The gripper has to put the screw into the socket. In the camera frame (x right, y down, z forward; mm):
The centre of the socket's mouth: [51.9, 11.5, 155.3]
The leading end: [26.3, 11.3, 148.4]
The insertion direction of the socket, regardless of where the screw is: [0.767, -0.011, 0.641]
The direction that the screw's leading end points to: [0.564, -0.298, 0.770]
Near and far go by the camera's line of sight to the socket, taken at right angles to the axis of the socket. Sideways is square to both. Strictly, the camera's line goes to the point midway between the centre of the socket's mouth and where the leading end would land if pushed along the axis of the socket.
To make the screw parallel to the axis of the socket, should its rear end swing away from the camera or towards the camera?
Away
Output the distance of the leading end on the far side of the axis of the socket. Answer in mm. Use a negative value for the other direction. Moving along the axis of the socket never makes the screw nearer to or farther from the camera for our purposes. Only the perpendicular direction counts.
+11
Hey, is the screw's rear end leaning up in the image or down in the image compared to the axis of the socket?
Down
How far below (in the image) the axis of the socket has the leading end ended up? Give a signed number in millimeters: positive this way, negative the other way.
-2
